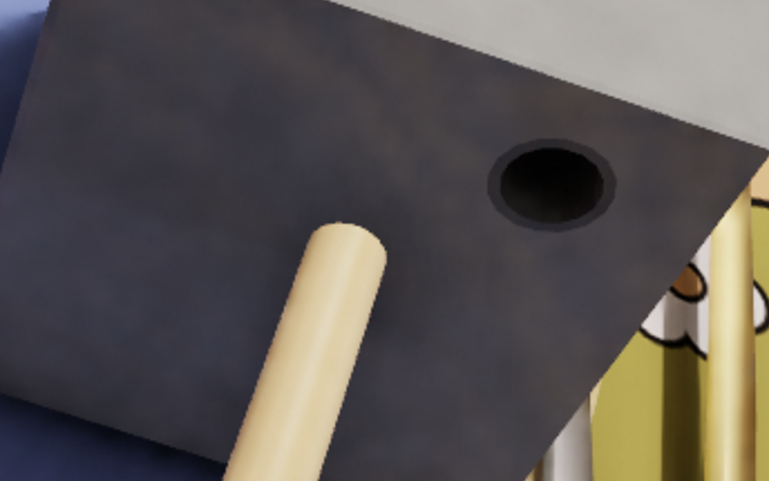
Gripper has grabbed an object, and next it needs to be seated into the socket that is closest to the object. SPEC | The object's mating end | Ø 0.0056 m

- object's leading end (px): [349, 244]
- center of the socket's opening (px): [551, 186]
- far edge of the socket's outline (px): [544, 223]
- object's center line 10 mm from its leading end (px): [313, 352]
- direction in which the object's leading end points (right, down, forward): [0.31, -0.79, 0.53]
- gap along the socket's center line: 11.0 mm
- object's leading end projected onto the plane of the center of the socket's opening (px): [369, 132]
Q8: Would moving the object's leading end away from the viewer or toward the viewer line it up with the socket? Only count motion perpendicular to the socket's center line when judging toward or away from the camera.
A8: away
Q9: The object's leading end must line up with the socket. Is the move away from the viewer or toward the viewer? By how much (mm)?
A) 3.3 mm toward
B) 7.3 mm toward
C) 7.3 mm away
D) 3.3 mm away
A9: D
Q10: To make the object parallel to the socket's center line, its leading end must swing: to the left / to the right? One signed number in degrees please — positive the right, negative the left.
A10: -6.3
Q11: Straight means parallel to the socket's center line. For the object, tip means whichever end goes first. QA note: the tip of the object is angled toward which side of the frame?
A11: Right
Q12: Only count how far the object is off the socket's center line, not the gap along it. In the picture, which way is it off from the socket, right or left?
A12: left
